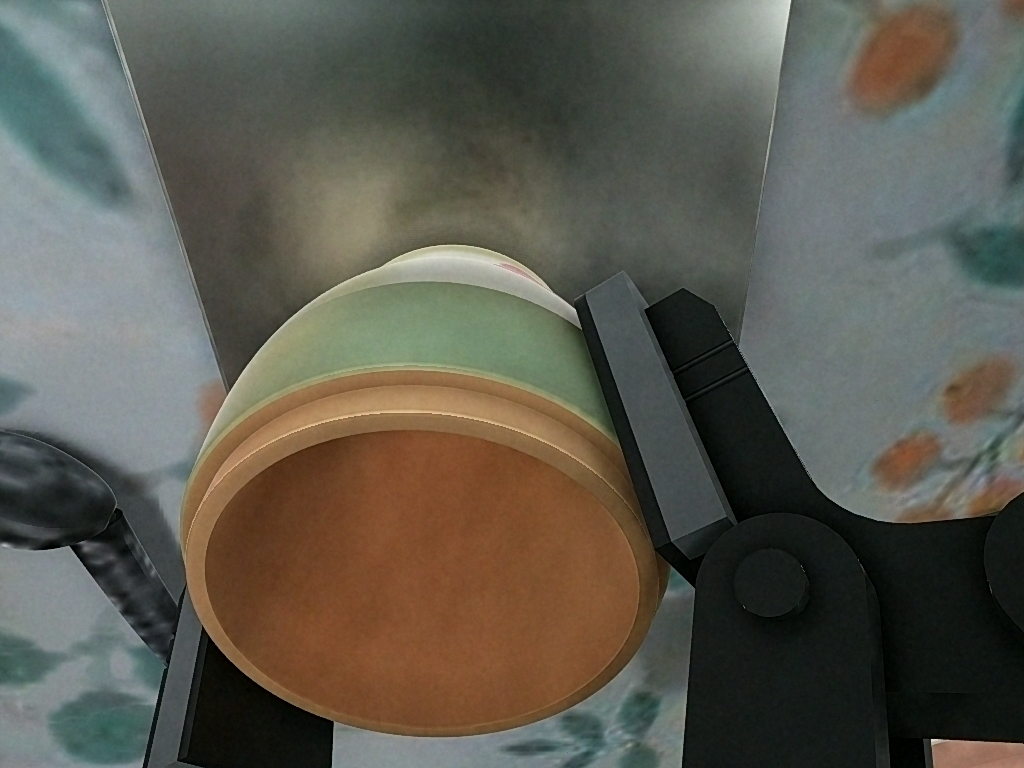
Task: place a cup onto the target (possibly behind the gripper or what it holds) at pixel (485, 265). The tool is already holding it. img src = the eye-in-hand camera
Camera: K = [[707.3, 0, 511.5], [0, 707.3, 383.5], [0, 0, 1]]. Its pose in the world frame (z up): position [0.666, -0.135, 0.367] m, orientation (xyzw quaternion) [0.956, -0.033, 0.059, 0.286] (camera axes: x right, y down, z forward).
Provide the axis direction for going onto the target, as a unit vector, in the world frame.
[0.00, 0.00, -1.00]

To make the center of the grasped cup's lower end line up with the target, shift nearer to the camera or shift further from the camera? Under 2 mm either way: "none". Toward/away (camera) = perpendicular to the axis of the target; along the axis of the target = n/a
nearer

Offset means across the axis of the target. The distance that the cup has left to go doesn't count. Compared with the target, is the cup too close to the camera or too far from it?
Too far

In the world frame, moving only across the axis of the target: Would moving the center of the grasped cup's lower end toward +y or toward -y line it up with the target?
+y

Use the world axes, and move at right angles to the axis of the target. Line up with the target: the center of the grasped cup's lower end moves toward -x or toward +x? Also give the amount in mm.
+x, 6 mm

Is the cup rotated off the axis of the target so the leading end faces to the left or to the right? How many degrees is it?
right, 8°

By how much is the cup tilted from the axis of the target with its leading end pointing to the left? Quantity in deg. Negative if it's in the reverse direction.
-8

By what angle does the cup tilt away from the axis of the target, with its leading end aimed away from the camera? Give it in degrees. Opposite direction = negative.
2

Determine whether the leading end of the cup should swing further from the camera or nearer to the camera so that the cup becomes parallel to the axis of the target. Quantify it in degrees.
nearer, 2°
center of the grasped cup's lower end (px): (457, 351)
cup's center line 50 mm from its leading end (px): (429, 564)
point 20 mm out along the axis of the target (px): (498, 317)
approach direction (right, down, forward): [-0.13, -0.54, 0.83]
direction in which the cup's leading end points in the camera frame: [0.00, -0.54, 0.84]
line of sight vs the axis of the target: 24°
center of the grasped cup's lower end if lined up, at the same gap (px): (490, 285)
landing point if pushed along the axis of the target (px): (454, 328)
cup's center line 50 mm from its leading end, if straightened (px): (487, 566)
